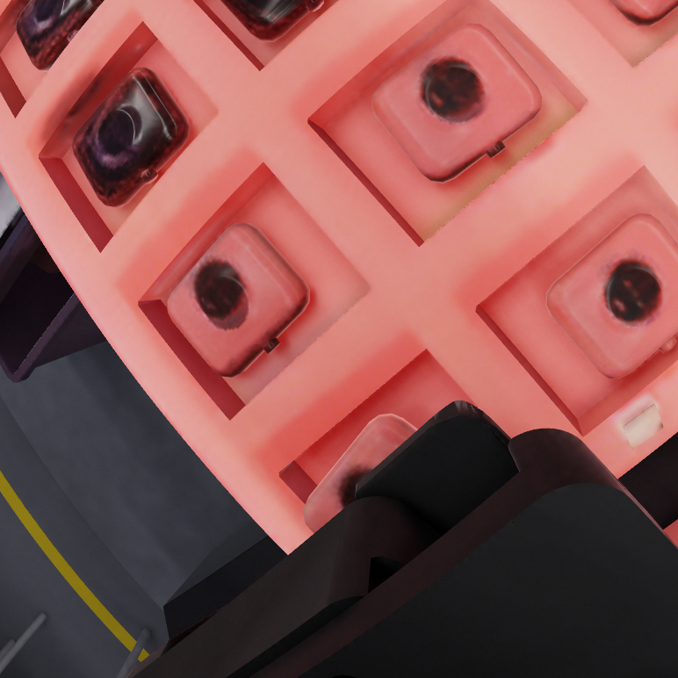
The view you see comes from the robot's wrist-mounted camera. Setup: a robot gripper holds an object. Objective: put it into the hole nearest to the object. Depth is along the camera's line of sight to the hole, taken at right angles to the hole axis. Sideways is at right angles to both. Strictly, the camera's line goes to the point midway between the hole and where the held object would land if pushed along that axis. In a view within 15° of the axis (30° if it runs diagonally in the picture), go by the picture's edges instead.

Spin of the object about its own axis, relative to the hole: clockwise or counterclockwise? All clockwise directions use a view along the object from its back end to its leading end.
counterclockwise

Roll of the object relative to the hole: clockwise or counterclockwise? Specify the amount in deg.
10° counterclockwise

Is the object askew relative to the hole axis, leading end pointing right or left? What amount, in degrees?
4° left

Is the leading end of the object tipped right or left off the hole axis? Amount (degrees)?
4° left

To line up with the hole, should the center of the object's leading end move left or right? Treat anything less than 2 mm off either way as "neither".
neither

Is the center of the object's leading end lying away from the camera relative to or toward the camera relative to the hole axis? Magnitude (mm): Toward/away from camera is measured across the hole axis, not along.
2.8 mm away

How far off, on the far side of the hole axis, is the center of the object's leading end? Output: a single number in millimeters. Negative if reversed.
+2.8

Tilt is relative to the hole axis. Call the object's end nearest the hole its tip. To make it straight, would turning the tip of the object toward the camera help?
Yes

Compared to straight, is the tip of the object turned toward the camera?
No
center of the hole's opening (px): (401, 476)
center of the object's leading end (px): (389, 495)
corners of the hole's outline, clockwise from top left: (276, 473), (426, 347), (537, 472), (382, 581)
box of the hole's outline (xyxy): [276, 347, 537, 581]
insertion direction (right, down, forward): [0.08, -0.13, 0.99]
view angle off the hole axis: 26°
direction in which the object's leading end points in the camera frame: [-0.01, -0.07, 1.00]
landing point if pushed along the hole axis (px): (394, 482)
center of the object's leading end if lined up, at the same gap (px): (396, 488)
